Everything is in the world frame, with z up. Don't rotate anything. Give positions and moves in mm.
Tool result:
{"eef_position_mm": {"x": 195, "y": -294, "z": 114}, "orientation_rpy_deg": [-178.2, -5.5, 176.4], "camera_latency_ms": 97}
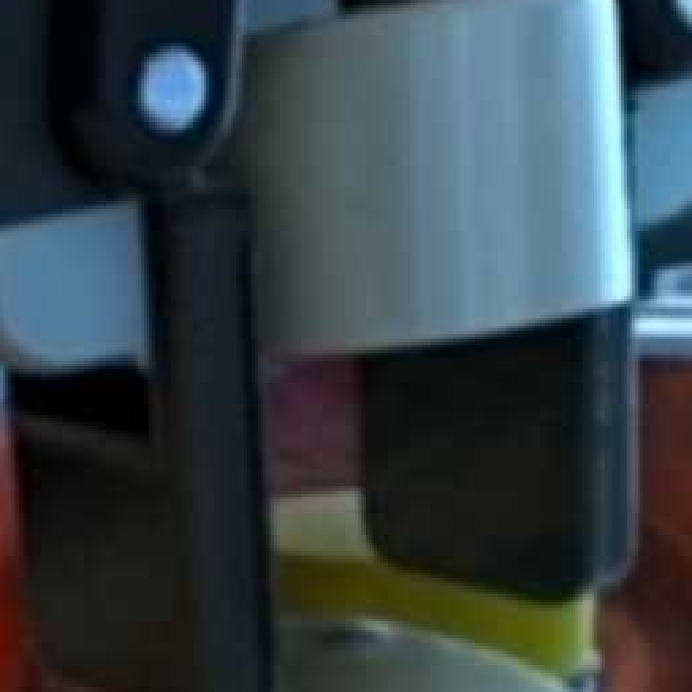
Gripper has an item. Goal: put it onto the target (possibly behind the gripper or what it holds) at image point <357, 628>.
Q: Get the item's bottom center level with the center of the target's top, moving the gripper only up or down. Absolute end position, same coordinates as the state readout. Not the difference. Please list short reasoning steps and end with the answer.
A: Now at {"x": 195, "y": -294, "z": 114}
Move by {"x": 0, "y": 0, "z": -24}
x: 195 + 0 = 195
y: -294 + 0 = -294
z: 114 - 24 = 90
=> {"x": 195, "y": -294, "z": 90}
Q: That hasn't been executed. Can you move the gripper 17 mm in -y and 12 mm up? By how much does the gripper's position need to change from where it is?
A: {"x": 0, "y": -17, "z": 12}
